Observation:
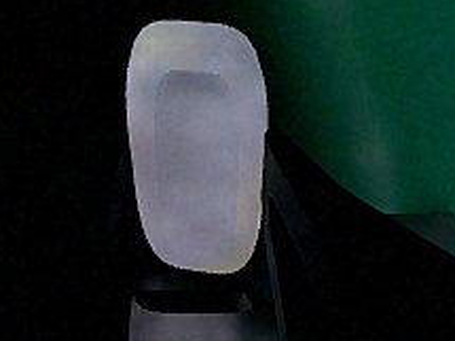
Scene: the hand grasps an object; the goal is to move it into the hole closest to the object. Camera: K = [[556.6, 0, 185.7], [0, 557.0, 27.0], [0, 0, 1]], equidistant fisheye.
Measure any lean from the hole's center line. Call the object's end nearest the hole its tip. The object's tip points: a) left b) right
b

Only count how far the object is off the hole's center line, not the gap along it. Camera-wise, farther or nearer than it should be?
Farther

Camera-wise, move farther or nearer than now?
Nearer

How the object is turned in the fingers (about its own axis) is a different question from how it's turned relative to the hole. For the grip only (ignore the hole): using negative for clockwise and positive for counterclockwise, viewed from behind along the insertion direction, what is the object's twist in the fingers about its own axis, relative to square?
-13°

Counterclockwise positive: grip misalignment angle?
-13°

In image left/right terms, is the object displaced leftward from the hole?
Yes

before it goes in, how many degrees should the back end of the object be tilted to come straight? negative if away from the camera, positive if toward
-12°

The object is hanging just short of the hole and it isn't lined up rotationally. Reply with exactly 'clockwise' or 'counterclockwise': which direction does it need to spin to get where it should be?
counterclockwise

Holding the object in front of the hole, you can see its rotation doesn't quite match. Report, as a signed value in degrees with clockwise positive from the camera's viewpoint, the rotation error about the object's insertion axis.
+22 degrees
